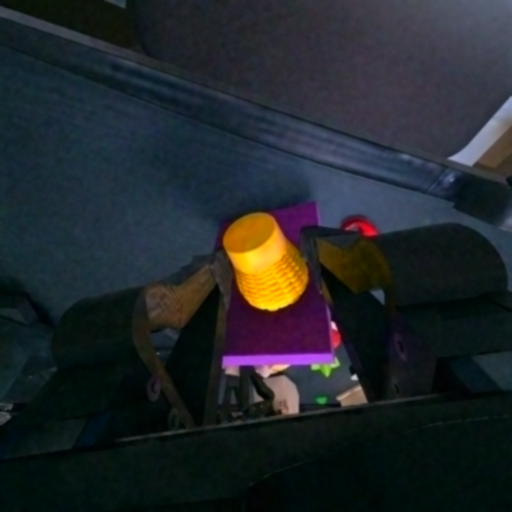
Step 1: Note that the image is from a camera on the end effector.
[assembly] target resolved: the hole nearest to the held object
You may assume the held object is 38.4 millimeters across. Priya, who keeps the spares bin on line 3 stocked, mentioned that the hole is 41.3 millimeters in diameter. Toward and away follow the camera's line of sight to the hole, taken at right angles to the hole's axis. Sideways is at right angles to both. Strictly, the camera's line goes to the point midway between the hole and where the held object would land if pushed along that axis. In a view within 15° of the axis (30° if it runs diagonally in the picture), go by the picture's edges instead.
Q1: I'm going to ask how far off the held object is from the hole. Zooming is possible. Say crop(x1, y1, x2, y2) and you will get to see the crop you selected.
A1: crop(210, 200, 420, 410)
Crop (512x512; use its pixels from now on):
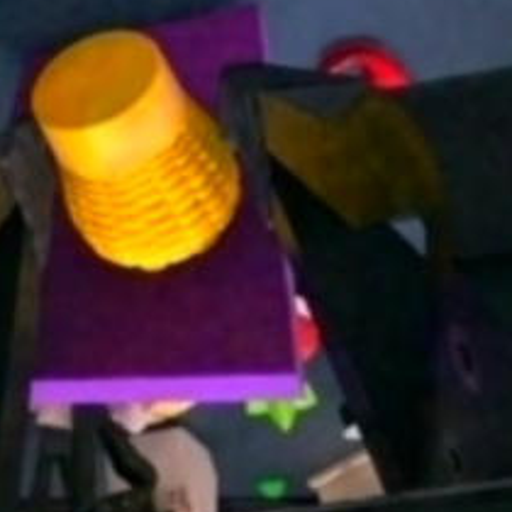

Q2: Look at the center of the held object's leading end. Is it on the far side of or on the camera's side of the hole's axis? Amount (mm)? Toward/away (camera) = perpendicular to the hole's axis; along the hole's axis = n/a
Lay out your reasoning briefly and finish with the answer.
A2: Leading end at x=159, y=197, hole at x=159, y=199
Gap along the axis ≈ 14.0 mm
Pushed straight in, it lands at x=176, y=228
Its miss has a component of 34.0 px towards the camera
Scale that way ≈ 3.2 px/mm
Offset = 34.0 / 3.2 = 10.6 mm
So: 10.6 mm to the camera's side

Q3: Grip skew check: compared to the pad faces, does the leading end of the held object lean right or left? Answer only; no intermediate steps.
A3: Right

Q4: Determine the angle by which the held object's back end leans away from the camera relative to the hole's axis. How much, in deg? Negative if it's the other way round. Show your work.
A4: Leading end at x=159, y=197
30 mm back along its center line: x=112, y=110
If it were straight, that would be at x=112, y=112
The difference has a component of 1.9 px away from the camera
At about 3.42 px/mm, that's 1.9 / 3.42 = 0.6 mm
Its back end leans asin(0.6 / 30) = 1° that way, so its leading end points towards the camera
So: 1

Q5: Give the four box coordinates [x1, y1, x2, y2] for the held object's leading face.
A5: [84, 135, 240, 271]

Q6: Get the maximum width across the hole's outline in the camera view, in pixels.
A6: 159

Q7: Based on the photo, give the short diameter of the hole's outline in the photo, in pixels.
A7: 126

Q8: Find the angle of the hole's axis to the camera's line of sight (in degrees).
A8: 38

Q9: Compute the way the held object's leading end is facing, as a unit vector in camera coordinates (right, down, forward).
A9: [0.36, 0.64, 0.68]
